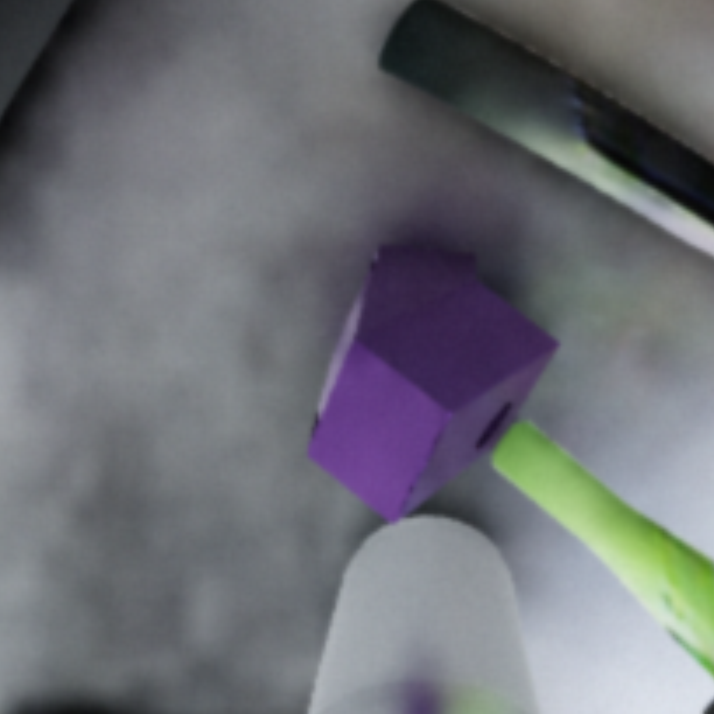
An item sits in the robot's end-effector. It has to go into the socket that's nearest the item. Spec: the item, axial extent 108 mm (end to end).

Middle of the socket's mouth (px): (493, 426)
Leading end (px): (502, 437)
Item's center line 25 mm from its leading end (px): (598, 516)
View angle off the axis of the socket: 78 degrees
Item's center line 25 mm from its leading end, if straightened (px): (600, 513)
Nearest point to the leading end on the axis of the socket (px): (502, 433)
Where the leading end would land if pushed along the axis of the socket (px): (494, 430)
